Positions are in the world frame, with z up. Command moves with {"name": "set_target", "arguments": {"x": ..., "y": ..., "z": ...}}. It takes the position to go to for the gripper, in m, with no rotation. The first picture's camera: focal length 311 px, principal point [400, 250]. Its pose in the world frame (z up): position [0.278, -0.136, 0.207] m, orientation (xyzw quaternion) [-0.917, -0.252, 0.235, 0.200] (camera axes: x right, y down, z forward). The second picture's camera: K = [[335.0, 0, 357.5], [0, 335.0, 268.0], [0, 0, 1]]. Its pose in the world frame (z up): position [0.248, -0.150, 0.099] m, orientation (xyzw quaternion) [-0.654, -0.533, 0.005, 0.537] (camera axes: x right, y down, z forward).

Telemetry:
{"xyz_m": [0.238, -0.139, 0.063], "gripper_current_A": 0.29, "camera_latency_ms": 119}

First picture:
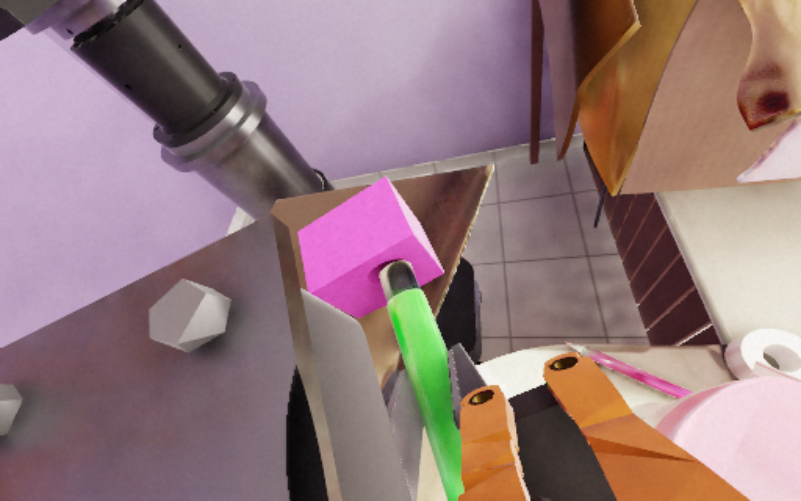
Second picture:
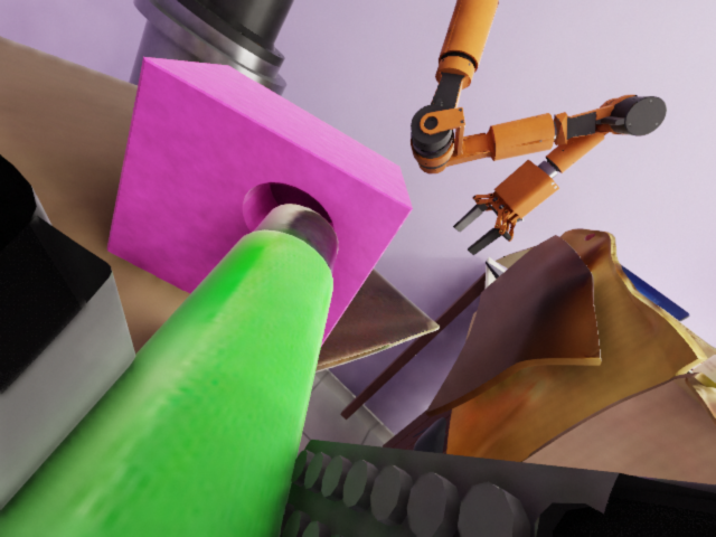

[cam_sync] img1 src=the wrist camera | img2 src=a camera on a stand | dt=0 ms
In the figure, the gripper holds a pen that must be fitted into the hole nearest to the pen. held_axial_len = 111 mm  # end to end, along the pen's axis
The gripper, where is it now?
[0.238, -0.139, 0.063]
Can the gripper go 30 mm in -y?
{"name": "set_target", "arguments": {"x": 0.238, "y": -0.169, "z": 0.063}}
